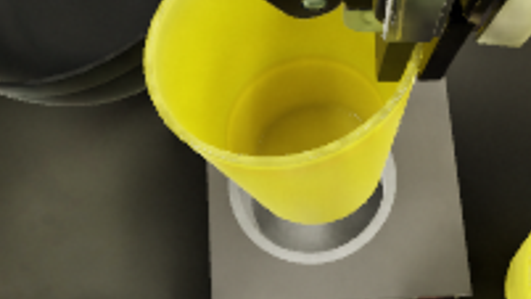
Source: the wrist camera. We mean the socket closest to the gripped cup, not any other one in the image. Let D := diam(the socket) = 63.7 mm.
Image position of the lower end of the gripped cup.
(315, 161)

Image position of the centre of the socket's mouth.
(310, 179)

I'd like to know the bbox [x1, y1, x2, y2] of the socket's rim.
[238, 109, 384, 252]

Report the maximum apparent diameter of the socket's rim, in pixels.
148 px

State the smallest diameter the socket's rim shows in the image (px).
142 px

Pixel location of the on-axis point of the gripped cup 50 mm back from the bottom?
(296, 97)

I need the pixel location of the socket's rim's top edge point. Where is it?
(309, 109)

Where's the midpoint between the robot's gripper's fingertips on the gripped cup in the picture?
(406, 50)

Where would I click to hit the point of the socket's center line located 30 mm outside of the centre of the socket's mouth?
(303, 161)

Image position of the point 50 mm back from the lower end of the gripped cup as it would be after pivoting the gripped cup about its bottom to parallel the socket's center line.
(301, 120)

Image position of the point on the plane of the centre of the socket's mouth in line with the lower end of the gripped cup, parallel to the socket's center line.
(317, 170)

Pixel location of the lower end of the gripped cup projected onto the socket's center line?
(307, 171)

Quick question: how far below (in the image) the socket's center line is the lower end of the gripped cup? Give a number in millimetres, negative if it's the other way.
-4.0

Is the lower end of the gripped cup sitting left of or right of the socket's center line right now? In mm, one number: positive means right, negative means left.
+3.2

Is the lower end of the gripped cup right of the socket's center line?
yes

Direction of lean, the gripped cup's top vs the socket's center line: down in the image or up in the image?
up

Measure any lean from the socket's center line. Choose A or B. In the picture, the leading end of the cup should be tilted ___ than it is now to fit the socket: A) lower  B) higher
B
